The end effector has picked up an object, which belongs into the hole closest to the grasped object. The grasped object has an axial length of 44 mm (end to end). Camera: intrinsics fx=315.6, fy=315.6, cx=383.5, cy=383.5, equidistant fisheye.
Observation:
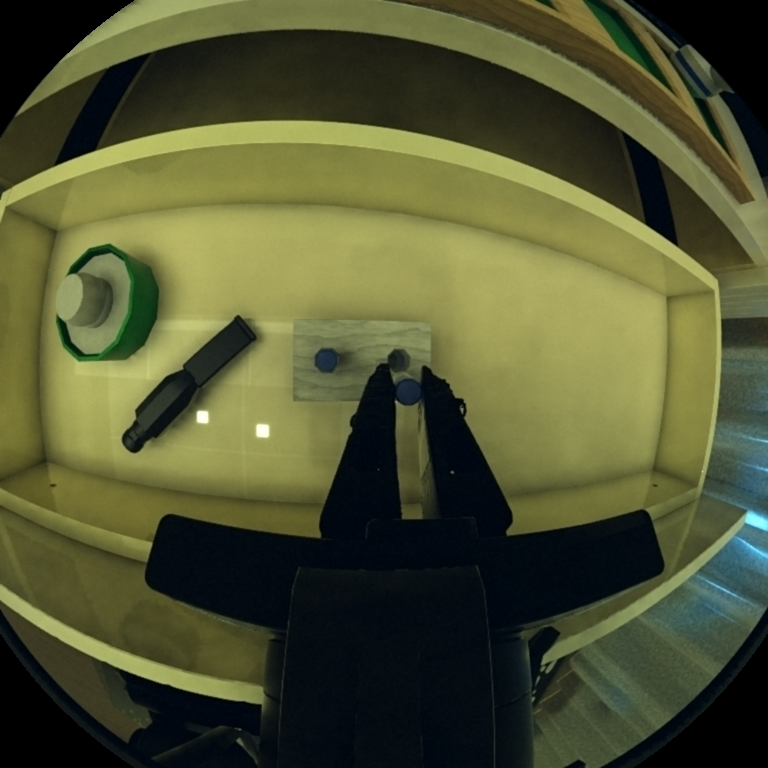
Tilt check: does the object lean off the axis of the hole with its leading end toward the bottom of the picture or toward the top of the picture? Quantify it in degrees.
0°

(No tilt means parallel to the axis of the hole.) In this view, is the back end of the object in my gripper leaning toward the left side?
Yes

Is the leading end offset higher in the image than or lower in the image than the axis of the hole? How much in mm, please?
Lower, 9.1 mm

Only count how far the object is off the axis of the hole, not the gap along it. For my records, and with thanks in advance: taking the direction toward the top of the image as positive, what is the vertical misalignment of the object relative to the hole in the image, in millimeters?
-9.1 mm
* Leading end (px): x=401, y=381
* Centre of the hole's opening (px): x=399, y=360
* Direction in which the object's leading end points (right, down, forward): [0.00, -0.08, 1.00]

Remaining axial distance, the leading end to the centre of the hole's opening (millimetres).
Can't tell exactly when looking along the axis: roughly 0 to 3 mm. A look from the side would settle it.
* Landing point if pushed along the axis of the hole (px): x=400, y=381
